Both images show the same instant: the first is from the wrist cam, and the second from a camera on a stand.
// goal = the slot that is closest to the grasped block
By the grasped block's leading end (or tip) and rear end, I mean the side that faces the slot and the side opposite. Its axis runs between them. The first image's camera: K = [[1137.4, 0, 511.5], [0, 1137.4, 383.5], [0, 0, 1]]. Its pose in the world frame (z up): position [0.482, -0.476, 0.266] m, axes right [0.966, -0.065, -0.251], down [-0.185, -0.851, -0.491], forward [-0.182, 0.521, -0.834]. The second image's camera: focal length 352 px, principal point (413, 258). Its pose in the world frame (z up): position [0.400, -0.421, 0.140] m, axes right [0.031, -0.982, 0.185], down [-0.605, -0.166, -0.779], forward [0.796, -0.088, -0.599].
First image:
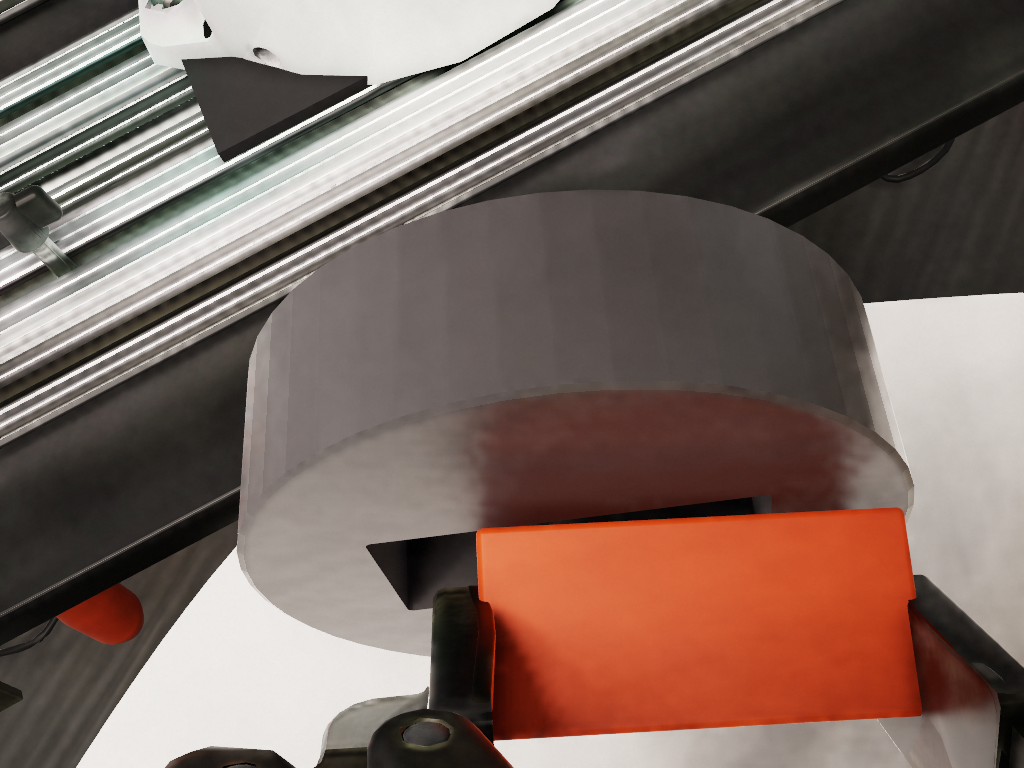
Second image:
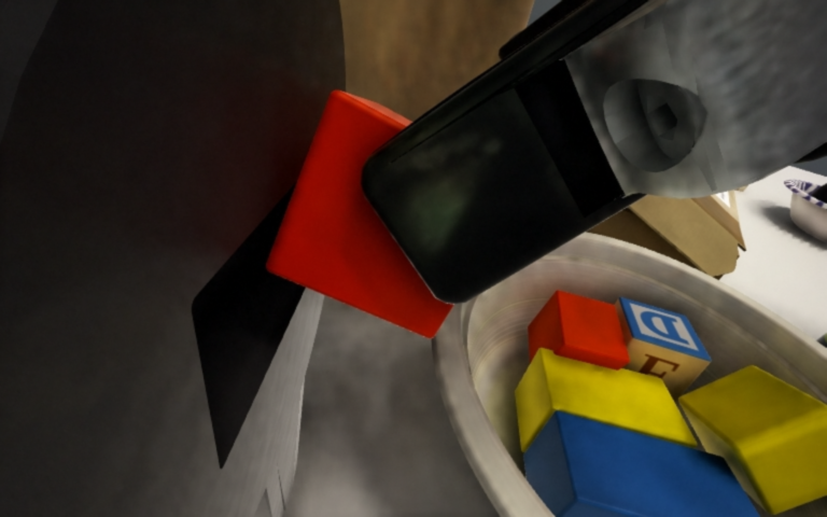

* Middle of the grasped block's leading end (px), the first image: (675, 530)
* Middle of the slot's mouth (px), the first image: (575, 557)
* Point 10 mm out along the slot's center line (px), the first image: (581, 616)
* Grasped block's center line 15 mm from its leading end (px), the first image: (685, 634)
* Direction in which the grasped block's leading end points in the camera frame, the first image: [-0.05, -0.96, 0.27]
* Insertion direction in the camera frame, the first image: [-0.07, -0.85, 0.52]
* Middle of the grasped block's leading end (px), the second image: (336, 160)
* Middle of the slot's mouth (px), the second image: (291, 260)
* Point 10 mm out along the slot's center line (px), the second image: (344, 269)
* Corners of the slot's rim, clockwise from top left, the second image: (331, 141), (324, 246), (220, 472), (189, 302)
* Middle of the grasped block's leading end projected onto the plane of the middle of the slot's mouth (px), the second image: (316, 156)
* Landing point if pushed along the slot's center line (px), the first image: (672, 505)
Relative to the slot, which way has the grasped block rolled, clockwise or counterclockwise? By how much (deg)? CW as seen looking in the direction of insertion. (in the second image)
9.1° clockwise
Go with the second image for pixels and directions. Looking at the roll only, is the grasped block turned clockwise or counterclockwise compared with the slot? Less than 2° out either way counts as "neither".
Clockwise
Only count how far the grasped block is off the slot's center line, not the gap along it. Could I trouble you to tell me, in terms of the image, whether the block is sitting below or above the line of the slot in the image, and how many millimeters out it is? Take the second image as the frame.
Above, 21.1 mm
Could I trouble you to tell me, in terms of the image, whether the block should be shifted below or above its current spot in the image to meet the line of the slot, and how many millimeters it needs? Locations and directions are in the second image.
Below, 21.1 mm
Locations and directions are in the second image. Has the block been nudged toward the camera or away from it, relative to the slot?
Away from it
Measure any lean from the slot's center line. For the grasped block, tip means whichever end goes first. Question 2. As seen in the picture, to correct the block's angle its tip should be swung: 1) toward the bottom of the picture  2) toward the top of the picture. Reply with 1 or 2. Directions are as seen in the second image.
1
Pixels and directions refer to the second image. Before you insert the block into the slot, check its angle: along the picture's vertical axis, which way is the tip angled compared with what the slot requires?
Up
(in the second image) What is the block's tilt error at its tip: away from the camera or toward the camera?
The tip is off by 4.3° toward the camera.
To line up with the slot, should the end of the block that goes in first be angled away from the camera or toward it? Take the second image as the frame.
away
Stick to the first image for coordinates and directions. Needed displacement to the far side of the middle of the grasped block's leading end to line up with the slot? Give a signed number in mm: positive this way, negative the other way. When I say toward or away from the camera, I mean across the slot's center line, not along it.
+15.9
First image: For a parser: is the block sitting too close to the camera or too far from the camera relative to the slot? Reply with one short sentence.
It is too close to the camera.
